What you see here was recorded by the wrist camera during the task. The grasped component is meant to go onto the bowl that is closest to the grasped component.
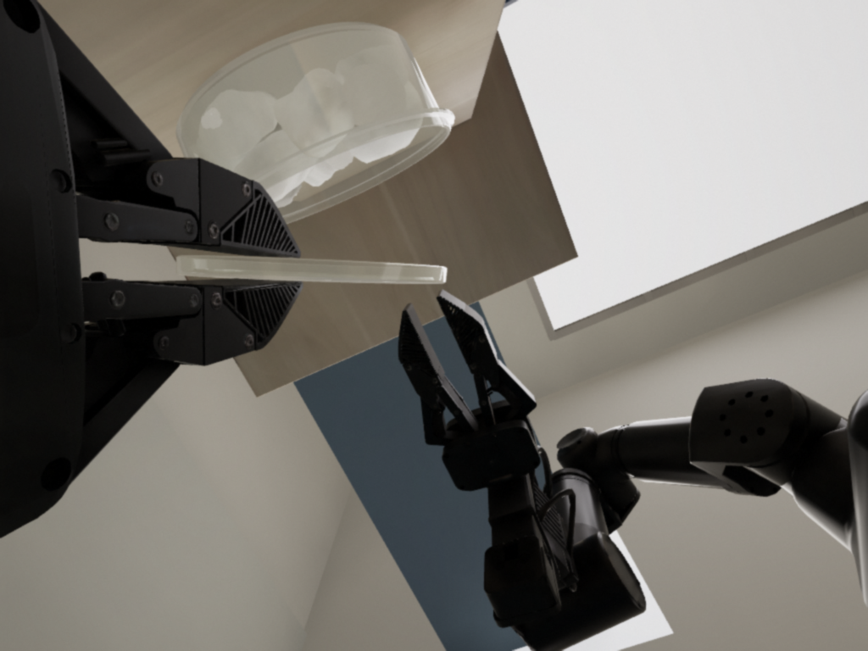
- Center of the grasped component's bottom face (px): [322, 262]
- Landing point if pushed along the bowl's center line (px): [294, 208]
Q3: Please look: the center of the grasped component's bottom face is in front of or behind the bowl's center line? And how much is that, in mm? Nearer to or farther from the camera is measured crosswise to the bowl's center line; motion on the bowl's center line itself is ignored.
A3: Hard to tell from this view: probably between 2.0 mm behind and 16.0 mm behind. I'd look again from closer, or from another side.
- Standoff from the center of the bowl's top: 35.9 mm
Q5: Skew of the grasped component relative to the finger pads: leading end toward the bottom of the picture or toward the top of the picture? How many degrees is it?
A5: 90° up
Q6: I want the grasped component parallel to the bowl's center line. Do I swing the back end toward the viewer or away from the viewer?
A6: Away
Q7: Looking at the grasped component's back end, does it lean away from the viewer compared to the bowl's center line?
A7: No
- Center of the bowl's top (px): [336, 186]
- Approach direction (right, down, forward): [-0.41, -0.88, -0.23]
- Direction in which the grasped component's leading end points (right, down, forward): [0.04, -0.99, -0.12]
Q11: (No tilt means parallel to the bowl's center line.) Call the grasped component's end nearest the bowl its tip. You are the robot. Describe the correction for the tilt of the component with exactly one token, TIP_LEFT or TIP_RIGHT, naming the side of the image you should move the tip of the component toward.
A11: TIP_LEFT
